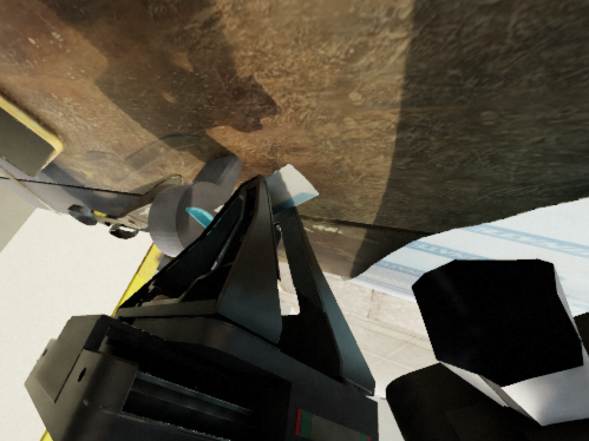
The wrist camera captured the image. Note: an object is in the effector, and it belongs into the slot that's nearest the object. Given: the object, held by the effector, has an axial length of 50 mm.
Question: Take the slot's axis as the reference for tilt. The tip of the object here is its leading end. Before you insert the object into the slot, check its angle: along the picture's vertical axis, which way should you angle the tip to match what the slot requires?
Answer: Up

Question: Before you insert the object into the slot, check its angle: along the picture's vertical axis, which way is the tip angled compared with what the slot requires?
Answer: Down

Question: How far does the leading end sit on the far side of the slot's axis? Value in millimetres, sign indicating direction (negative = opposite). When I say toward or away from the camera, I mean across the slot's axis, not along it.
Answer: 9

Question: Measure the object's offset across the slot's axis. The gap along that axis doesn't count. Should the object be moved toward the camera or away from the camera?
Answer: toward the camera

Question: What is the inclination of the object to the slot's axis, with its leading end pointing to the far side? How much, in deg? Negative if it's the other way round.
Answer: 0.0

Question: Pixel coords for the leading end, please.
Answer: (228, 220)

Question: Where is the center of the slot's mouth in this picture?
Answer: (208, 221)

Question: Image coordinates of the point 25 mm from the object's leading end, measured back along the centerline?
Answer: (262, 201)

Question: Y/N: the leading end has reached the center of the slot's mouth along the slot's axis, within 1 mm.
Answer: no

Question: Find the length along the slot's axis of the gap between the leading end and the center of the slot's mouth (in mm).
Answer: 8 mm

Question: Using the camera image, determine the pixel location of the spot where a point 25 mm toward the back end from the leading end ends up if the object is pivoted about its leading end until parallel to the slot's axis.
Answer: (265, 219)

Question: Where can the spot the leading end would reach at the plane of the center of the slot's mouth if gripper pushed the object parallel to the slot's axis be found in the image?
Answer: (219, 220)

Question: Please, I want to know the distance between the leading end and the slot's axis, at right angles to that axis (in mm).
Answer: 9 mm
